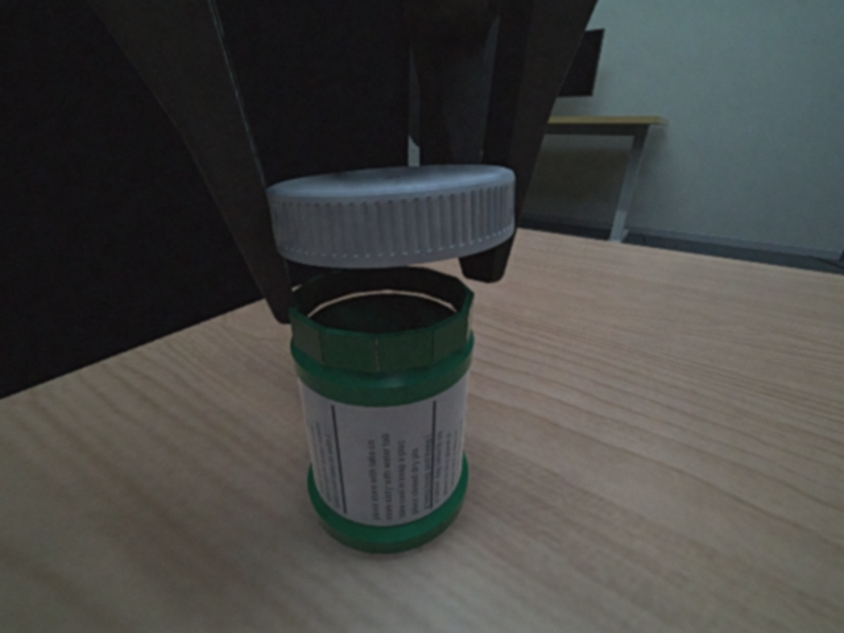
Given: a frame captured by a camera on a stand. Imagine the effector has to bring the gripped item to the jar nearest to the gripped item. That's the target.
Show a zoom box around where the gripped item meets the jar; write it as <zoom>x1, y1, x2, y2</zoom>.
<zoom>210, 30, 630, 450</zoom>
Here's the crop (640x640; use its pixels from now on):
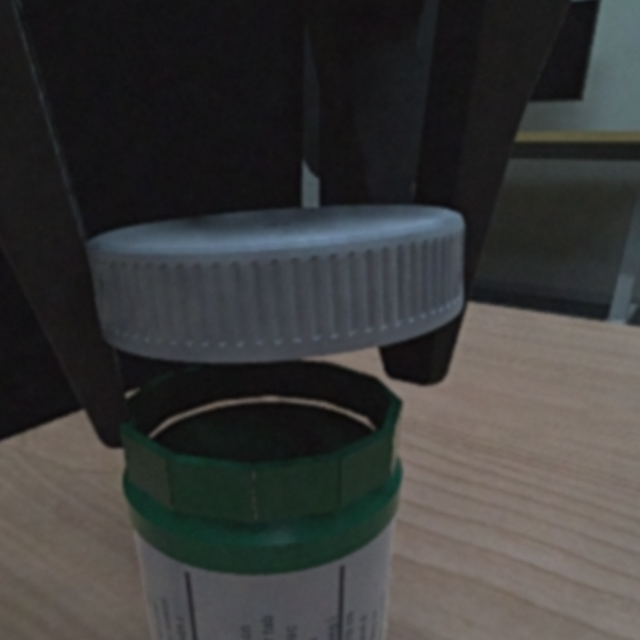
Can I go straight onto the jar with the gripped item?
No. Swing the gripped item's top 4 degrees right, pivoting on its lower end. Move the gripped item 2.8 mm left. Then slide it straight on.
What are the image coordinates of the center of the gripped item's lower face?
(283,306)
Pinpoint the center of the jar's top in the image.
(263,400)
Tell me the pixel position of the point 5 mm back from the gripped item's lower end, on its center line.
(279,262)
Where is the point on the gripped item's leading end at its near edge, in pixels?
(289,359)
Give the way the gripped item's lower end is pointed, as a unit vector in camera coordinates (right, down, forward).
[0.06, 0.90, 0.43]
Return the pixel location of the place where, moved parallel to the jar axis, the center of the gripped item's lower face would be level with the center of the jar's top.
(285,399)
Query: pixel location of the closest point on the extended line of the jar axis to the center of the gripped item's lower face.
(260,307)
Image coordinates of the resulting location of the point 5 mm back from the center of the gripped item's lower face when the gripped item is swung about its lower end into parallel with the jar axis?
(282,262)
